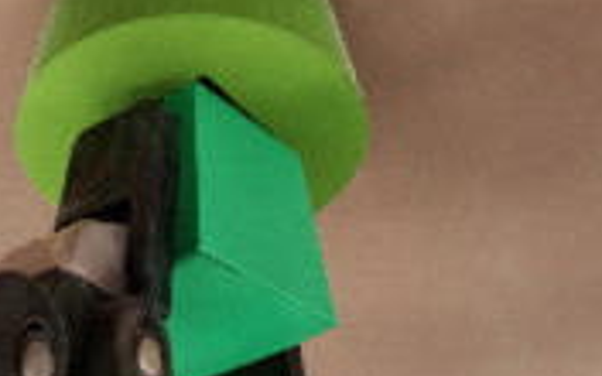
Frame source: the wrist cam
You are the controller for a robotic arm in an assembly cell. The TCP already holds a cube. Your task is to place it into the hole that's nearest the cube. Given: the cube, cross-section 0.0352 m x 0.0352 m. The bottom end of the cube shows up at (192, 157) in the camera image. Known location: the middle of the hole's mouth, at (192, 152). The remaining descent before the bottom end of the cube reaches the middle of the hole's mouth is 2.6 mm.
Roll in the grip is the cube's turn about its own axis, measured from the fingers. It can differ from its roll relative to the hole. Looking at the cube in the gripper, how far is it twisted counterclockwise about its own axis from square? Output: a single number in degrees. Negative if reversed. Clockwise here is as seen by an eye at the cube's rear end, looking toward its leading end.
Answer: 6.8
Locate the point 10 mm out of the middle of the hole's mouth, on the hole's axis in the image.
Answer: (192, 191)
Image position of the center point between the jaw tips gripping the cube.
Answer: (182, 177)
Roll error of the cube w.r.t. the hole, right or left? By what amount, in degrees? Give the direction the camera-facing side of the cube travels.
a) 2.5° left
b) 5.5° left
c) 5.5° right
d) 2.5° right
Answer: b
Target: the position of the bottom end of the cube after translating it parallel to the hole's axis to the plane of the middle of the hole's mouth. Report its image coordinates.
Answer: (192, 147)
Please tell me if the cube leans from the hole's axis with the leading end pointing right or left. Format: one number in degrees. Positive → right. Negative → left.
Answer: -1.2
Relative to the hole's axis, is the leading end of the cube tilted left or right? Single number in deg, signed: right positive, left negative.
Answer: -1.2
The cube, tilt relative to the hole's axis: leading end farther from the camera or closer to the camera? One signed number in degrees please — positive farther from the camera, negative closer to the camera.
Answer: 0.9
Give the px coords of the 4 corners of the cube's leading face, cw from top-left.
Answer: (83, 158), (193, 77), (300, 155), (191, 222)
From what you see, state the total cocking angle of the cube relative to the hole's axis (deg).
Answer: 1.5
